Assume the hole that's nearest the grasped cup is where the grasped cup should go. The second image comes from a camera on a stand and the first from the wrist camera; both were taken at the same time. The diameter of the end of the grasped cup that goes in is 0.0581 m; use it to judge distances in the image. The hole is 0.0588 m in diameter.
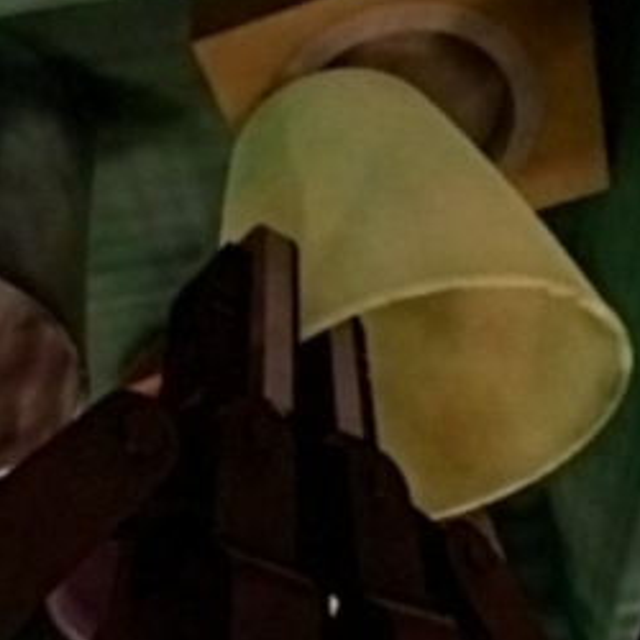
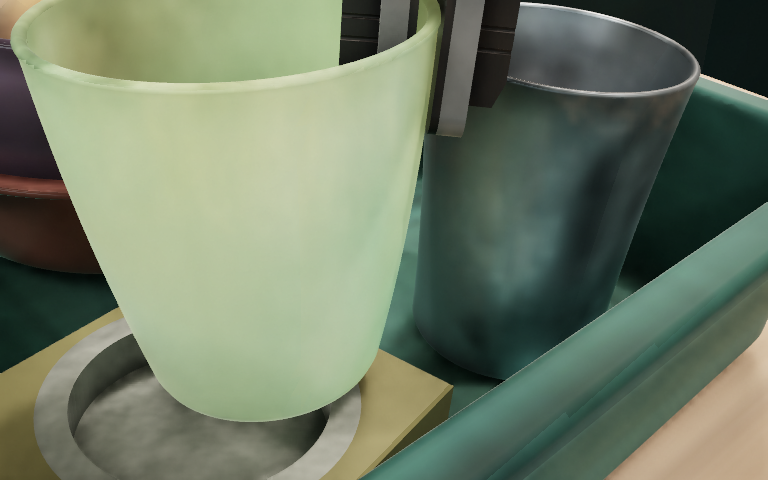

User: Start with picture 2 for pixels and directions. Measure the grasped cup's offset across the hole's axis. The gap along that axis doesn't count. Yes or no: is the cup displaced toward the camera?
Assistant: No
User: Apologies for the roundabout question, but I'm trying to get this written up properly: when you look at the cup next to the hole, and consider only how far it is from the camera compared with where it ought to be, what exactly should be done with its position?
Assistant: Move it closer to the camera
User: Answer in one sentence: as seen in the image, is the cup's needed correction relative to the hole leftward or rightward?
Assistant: Its needed correction is leftward.
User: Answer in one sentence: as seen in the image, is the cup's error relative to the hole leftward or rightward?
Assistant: Its error is rightward.
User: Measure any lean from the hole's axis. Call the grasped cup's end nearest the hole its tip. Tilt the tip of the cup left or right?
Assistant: Left
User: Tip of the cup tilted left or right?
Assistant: Right
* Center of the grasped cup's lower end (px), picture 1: (334, 153)
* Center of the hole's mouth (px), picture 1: (402, 132)
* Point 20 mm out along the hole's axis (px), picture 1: (417, 179)
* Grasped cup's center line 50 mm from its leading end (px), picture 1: (382, 297)
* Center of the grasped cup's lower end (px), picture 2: (267, 348)
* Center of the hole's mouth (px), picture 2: (203, 394)
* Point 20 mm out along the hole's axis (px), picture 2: (202, 325)
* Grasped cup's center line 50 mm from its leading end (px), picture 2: (247, 161)
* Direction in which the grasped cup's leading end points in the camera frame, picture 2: [0.01, 0.85, 0.53]
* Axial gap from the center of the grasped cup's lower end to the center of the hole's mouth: 5 mm
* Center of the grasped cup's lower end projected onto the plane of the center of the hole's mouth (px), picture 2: (267, 363)
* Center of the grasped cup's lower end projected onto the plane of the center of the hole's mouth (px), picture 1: (332, 143)
